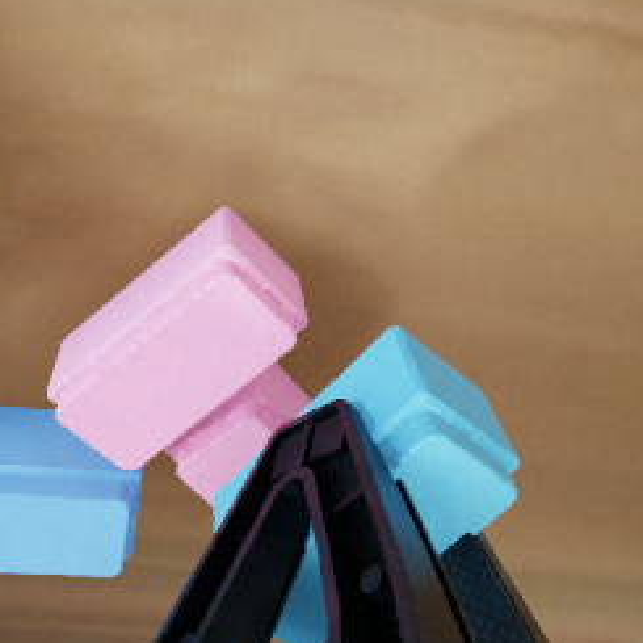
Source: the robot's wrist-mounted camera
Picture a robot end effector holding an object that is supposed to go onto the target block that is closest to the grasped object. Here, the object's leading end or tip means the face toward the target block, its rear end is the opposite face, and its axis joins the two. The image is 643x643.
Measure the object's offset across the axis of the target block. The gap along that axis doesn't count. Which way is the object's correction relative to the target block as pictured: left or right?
Left
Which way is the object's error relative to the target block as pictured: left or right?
Right
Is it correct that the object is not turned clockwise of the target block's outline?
Yes
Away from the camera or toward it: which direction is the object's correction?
Toward the camera.
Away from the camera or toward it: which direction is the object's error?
Away from the camera.
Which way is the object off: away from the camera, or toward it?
away
